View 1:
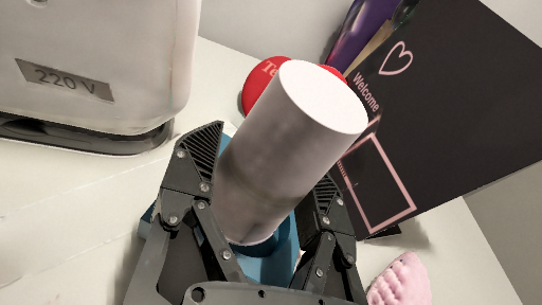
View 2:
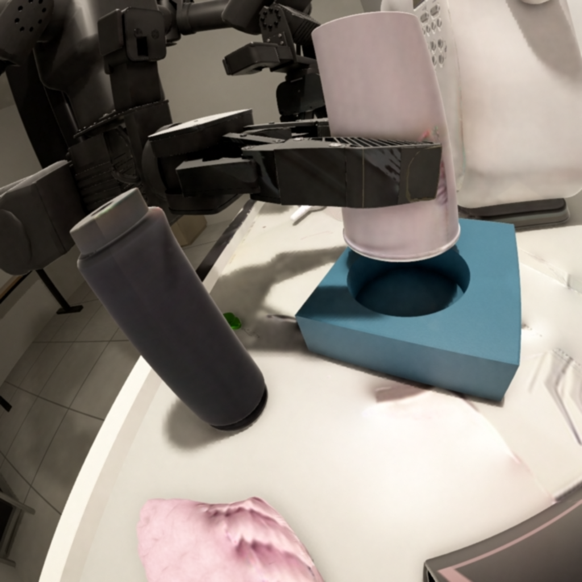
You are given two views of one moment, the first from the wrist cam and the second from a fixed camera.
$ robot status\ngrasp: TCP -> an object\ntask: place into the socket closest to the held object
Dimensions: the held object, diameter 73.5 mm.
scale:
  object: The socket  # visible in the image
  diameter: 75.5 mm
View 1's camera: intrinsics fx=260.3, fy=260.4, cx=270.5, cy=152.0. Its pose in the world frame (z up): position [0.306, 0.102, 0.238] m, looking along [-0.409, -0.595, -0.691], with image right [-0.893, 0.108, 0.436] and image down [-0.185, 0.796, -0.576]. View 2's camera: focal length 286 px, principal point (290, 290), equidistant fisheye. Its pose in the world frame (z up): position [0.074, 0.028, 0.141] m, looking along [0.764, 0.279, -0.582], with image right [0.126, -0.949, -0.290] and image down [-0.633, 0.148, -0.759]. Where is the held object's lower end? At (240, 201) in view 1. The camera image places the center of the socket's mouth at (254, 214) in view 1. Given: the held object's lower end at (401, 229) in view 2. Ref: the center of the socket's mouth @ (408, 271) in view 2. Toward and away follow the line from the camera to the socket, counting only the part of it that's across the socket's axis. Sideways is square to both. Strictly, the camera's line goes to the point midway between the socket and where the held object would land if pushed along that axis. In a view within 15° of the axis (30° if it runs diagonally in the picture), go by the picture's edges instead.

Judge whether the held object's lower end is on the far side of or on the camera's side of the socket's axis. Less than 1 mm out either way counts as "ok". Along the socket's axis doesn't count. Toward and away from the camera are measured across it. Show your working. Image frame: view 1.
View 1: leading end at (240, 201), socket at (254, 214)
View 2: leading end at (401, 229), socket at (408, 271)
Let g be the gap along the axis, d the offset away from view 1's camera, and s the offset to the right in view 1
s ≈ -15.9 mm
In view 1 it looks -0.4 mm out along the axis: 0.56 g + 0.83 d + 0.05 s = -0.4
In view 2 it looks 26.7 mm out along the axis: 0.8 g - 0.31 d - 0.51 s = 26.7
Solving: g = 18.6 mm, d = -12.1 mm
Answer: camera's side
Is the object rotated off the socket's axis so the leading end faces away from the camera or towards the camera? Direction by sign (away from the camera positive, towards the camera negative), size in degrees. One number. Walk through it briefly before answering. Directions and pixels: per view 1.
Leading end at (240, 201)
50 mm back along its center line: (266, 167)
If it were straight, that would be at (266, 169)
The difference has a component of 1.3 px away from the camera
At about 1.06 px/mm, that's 1.3 / 1.06 = 1.2 mm
Its back end leans asin(1.2 / 50) = 1° that way, so its leading end points towards the camera
Answer: -1
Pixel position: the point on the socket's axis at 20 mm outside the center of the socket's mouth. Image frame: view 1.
(263, 204)
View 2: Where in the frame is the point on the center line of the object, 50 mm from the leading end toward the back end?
(392, 149)
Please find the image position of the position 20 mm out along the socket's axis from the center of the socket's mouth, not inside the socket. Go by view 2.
(406, 243)
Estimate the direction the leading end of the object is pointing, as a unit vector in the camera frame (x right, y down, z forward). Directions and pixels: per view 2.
[0.26, 0.76, 0.59]
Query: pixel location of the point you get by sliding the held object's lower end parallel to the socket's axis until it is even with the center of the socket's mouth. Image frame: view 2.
(404, 253)
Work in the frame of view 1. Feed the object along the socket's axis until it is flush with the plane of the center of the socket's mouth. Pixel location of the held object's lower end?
(233, 211)
